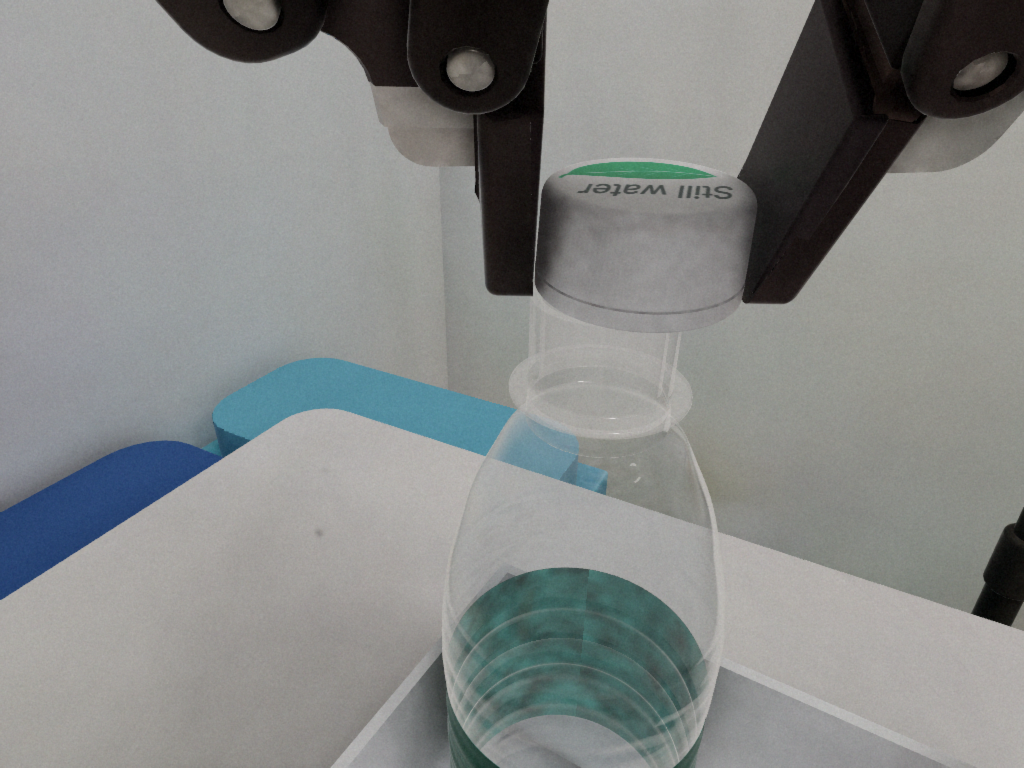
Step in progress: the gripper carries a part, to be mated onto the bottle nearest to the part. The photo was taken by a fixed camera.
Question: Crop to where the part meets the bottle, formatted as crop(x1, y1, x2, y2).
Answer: crop(420, 120, 840, 540)
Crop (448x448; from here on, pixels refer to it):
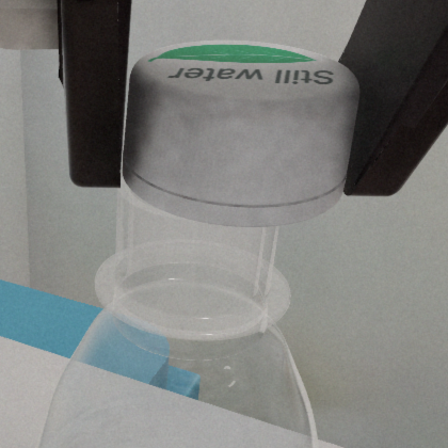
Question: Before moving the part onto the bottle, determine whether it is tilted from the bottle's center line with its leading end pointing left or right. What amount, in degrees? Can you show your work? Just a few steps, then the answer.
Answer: Leading end at (230, 175)
10 mm back along its center line: (238, 111)
If it were straight, that would be at (237, 109)
The difference has a component of 1.0 px right
At about 7.09 px/mm, that's 1.0 / 7.09 = 0.1 mm
Its top leans asin(0.1 / 10) = 1° that way, so its leading end points left
So: Left, 1°
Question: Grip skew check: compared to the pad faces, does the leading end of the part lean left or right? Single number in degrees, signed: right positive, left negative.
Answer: 0
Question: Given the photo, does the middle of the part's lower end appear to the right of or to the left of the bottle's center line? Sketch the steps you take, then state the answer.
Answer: Leading end at (230, 175), bottle at (199, 186)
Gap along the axis ≈ 2.6 mm
Pushed straight on, it lands at (228, 191)
Its miss has a component of 29.5 px right
Scale that way ≈ 6.59 px/mm
Offset = 29.5 / 6.59 = 4.5 mm
So: Right
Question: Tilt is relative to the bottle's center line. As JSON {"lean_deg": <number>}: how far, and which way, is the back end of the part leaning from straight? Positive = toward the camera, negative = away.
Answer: {"lean_deg": 4}
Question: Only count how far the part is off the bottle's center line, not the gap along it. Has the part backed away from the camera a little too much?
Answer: No
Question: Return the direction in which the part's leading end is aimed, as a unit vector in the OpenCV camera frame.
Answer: [-0.01, 0.84, 0.55]
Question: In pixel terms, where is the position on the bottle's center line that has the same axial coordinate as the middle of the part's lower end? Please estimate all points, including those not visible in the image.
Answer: (200, 171)
